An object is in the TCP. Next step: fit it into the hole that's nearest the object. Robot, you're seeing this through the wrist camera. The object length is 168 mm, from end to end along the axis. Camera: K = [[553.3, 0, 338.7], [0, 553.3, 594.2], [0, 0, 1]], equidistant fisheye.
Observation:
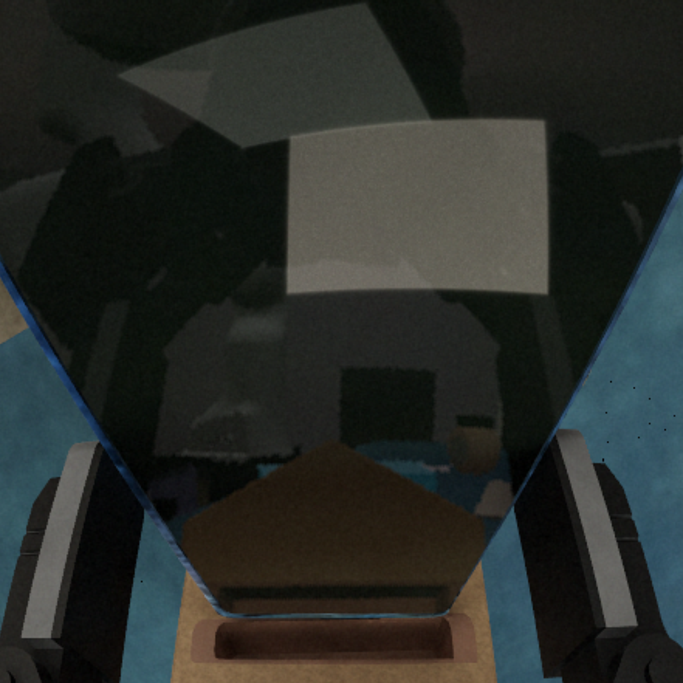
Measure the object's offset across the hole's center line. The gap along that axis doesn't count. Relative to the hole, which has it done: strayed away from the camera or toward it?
away

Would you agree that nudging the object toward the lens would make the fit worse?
No

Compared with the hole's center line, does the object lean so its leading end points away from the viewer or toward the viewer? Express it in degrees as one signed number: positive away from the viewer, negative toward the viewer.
9

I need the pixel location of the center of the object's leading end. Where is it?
(331, 606)

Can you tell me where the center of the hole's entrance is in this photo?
(333, 638)

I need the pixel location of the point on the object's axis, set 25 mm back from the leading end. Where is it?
(330, 578)

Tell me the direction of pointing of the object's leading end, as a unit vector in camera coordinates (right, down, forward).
[0.00, 0.33, 0.94]

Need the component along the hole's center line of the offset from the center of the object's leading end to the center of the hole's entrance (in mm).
6.2

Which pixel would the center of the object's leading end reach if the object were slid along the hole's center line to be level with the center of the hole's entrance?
(331, 615)

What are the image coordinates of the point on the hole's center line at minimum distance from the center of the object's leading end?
(333, 630)
